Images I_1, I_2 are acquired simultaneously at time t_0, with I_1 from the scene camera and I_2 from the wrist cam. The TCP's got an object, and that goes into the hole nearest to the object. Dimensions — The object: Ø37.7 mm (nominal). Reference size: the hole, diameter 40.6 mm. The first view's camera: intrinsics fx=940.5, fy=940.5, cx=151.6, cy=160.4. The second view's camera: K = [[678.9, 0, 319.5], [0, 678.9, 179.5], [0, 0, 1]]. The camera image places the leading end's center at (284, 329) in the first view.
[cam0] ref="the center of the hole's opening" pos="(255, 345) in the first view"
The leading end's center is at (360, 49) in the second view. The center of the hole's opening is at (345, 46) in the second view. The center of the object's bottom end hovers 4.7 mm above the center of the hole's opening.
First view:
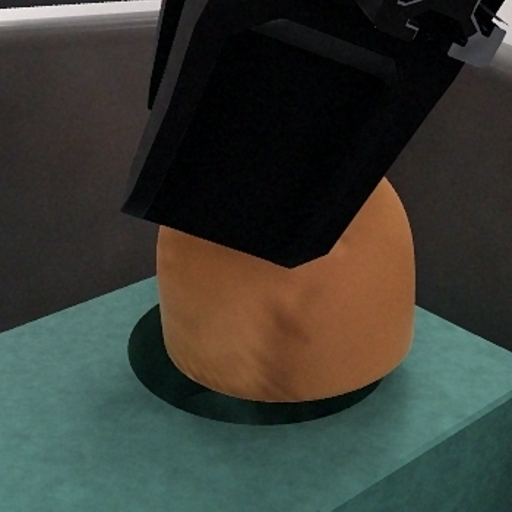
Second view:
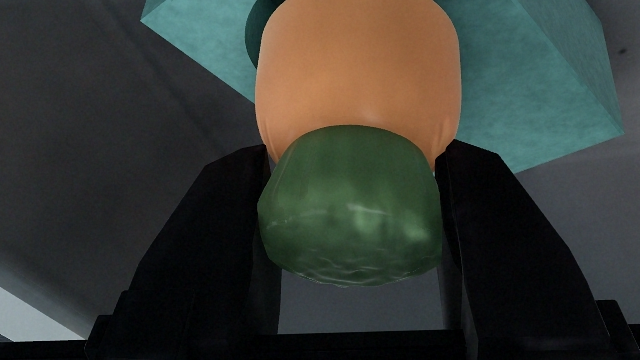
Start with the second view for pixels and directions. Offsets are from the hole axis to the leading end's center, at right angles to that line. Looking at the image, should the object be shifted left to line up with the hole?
Yes
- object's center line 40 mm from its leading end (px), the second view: (350, 240)
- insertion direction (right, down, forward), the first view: [0.01, 0.93, 0.36]
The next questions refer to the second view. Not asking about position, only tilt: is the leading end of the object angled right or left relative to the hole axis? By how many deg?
left, 1 deg
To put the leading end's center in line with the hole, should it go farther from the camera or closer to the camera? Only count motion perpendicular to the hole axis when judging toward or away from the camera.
farther
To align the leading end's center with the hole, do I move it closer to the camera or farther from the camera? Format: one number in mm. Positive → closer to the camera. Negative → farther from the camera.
-4.3
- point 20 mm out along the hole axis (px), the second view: (339, 125)
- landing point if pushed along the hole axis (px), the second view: (361, 32)
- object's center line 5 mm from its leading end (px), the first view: (283, 301)
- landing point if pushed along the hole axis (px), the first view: (283, 356)
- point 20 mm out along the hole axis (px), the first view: (258, 229)
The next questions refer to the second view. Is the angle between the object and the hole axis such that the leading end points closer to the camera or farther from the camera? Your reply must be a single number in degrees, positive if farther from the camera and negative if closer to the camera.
-4
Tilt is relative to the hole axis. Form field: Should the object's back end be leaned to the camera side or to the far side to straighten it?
The back end should be leaned 4° to the camera side.
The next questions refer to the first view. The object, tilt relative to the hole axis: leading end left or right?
right
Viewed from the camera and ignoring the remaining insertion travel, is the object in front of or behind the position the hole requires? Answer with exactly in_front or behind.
in_front
